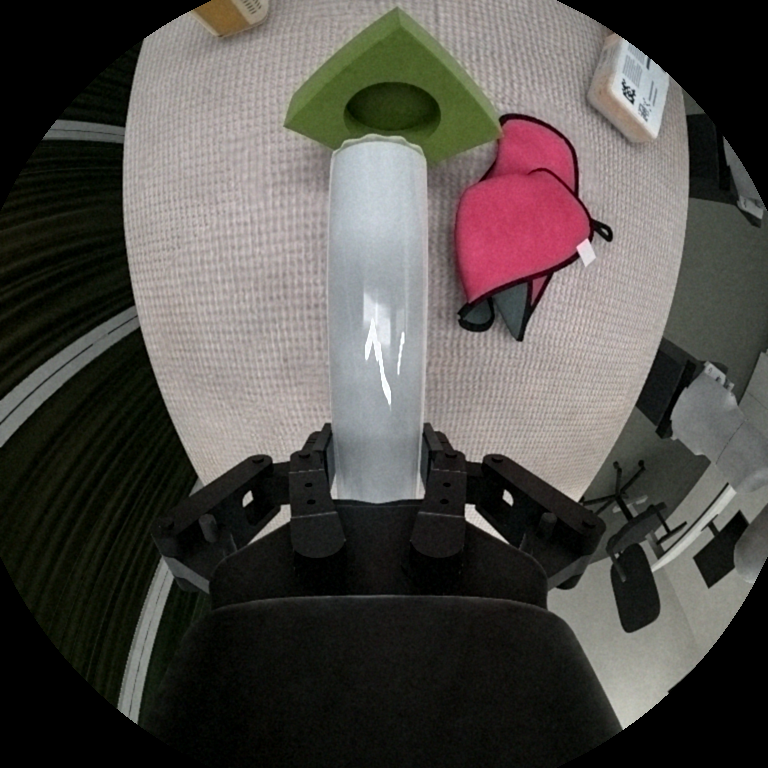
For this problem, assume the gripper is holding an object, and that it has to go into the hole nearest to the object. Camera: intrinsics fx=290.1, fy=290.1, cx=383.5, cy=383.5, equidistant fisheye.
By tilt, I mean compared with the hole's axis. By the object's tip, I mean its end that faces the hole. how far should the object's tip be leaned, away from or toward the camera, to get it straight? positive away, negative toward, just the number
+14°

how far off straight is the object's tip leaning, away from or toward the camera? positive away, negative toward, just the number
-14°

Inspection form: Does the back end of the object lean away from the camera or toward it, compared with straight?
The back end leans 14° away from the camera.

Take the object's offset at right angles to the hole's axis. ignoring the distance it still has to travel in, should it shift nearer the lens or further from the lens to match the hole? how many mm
nearer the lens, 2.5 mm

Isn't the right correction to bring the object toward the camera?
Yes

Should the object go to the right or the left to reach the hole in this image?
The right

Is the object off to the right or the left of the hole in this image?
The left
